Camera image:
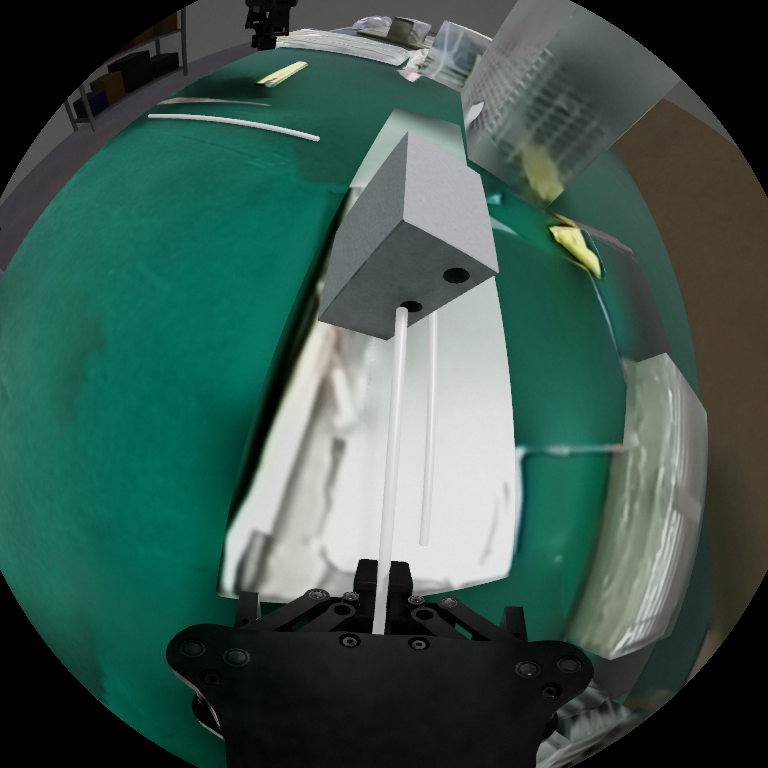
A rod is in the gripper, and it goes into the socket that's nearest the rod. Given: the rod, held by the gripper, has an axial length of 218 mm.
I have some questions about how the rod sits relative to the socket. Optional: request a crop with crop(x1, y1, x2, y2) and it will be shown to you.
crop(370, 280, 470, 380)
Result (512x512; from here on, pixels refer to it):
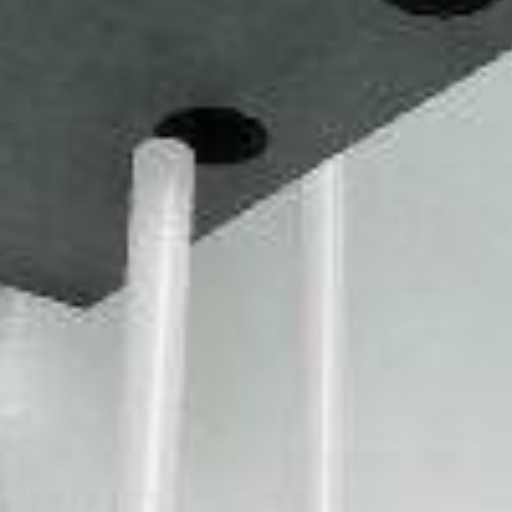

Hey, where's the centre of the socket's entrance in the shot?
(211, 137)

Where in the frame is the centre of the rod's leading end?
(164, 147)

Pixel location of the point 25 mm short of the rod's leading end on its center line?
(146, 459)

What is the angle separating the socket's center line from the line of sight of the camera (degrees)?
60 degrees

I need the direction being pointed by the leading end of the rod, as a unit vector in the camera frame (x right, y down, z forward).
[0.07, -0.98, 0.20]

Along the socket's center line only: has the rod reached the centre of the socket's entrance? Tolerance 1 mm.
no

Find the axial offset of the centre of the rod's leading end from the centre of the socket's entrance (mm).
3 mm

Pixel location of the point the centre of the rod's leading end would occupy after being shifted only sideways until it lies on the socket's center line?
(210, 168)

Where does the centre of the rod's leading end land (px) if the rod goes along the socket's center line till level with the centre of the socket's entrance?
(166, 115)

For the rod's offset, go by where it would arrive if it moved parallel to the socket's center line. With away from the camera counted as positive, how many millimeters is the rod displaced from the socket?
-3 mm

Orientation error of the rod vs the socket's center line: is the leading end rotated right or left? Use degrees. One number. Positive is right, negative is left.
0

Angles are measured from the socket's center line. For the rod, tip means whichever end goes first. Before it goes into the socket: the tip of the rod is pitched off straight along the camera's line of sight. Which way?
Toward the lens

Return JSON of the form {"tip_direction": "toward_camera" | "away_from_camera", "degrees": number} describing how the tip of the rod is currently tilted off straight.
{"tip_direction": "toward_camera", "degrees": 3}
